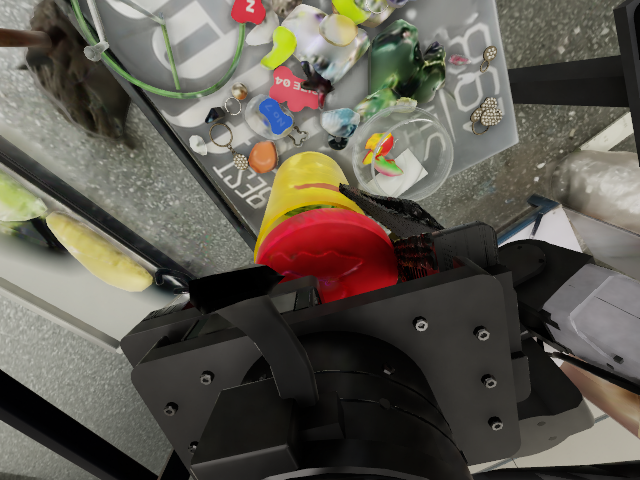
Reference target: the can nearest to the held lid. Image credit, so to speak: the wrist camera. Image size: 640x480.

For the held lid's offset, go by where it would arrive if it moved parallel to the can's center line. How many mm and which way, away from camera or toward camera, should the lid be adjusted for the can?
1.5 mm toward the camera.
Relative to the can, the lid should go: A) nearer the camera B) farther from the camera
A
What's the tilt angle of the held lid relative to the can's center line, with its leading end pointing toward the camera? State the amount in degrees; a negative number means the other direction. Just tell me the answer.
7.6
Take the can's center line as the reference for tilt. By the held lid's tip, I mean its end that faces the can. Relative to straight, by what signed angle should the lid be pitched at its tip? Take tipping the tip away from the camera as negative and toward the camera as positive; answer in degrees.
-7.6°
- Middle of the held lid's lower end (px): [325, 269]
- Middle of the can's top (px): [317, 260]
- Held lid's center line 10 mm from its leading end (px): [327, 279]
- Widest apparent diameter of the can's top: 126 px
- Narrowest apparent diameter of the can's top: 107 px
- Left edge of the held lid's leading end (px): [257, 279]
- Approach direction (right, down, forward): [-0.08, -0.46, 0.88]
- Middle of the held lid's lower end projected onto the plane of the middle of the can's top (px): [324, 261]
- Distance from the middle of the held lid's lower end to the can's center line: 4.6 mm
